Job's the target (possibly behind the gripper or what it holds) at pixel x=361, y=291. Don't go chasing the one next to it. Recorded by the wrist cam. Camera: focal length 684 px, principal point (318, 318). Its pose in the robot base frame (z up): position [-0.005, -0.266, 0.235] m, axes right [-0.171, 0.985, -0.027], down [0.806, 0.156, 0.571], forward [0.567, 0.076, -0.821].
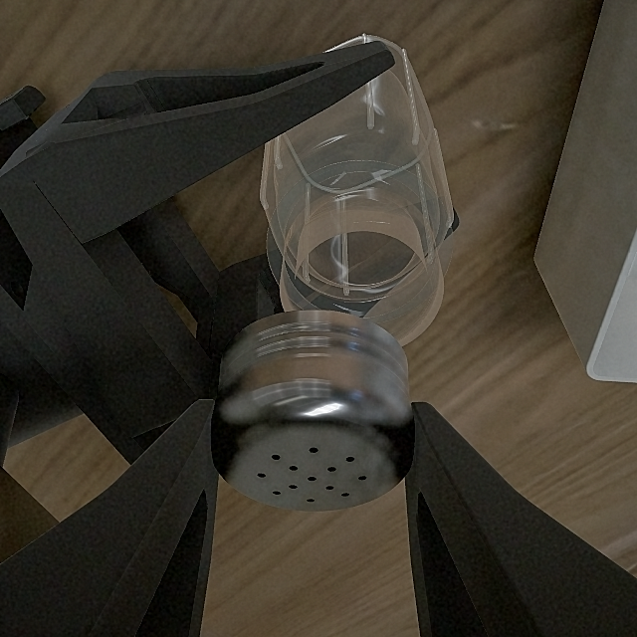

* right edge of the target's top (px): (444, 292)
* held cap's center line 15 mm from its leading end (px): (312, 444)
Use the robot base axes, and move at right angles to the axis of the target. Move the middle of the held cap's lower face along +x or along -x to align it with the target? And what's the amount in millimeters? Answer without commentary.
12 mm -x
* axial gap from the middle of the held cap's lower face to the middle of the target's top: 11 mm
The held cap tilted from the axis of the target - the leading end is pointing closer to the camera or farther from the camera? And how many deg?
13° closer
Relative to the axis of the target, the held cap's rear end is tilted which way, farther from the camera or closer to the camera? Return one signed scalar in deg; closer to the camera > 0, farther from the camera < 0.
-13
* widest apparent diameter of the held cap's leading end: 187 px
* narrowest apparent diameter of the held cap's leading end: 115 px
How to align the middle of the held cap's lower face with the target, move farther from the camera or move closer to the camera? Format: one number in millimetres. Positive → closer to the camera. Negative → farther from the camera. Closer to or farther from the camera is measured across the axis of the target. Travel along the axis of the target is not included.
10
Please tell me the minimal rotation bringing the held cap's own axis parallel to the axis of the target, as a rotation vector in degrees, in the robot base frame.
[3, -13, 0]
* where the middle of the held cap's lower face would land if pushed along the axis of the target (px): (316, 336)
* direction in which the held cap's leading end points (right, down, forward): [0.01, -0.74, 0.67]
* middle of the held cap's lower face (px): (314, 371)
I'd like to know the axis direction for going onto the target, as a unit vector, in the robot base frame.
[0.00, 0.00, -1.00]
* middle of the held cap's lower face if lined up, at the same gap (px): (362, 325)
